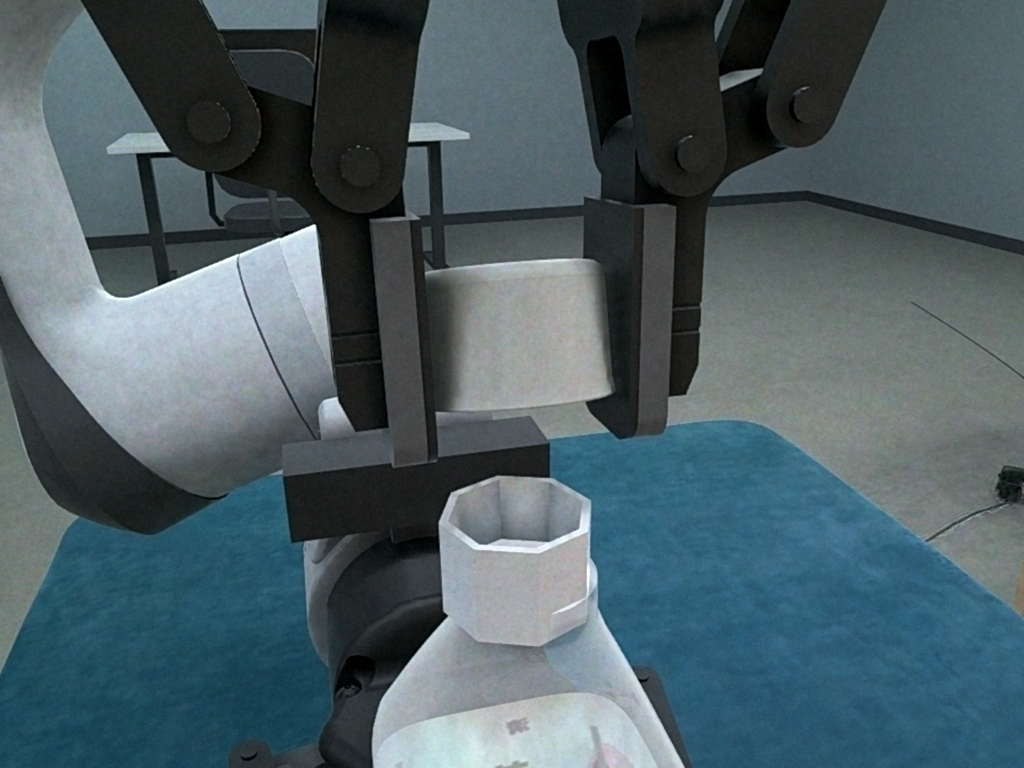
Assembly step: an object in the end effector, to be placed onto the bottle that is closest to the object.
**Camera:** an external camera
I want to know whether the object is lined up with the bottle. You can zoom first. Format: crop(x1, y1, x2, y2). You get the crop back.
crop(360, 170, 810, 620)
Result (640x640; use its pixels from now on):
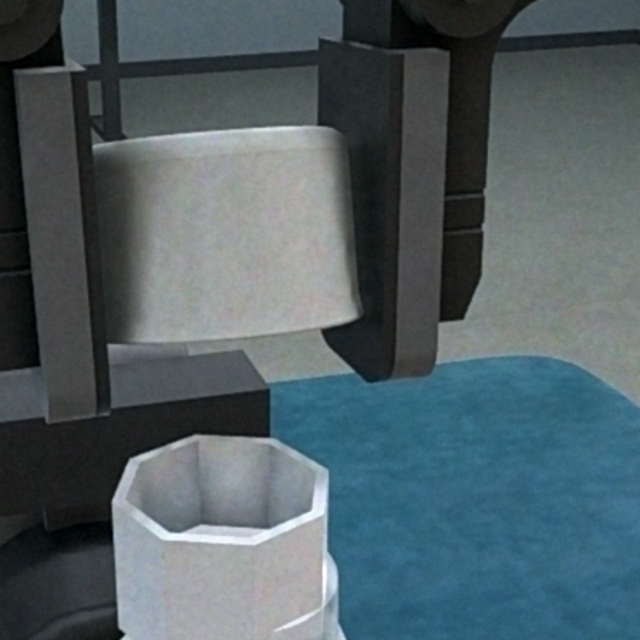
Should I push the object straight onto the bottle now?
No. Tilt the object's rear end 4° right and 16° towards the camera, pivoting on its bottom. Move the object 0.3 cm towards the camera. Then slide it straight on.
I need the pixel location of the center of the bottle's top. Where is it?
(222, 484)
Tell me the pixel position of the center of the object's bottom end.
(222, 324)
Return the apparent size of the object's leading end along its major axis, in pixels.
281
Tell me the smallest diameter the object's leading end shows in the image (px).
31
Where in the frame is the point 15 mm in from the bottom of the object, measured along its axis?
(212, 194)
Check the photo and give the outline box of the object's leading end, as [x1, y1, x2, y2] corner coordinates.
[83, 307, 362, 345]
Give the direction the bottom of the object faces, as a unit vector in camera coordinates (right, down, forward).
[0.08, 0.99, 0.09]
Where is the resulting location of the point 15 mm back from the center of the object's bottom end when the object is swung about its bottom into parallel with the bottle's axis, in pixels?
(221, 199)
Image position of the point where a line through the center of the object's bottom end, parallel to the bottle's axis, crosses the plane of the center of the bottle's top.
(224, 471)
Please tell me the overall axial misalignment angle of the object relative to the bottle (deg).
17
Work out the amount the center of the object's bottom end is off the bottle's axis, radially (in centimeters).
0.3
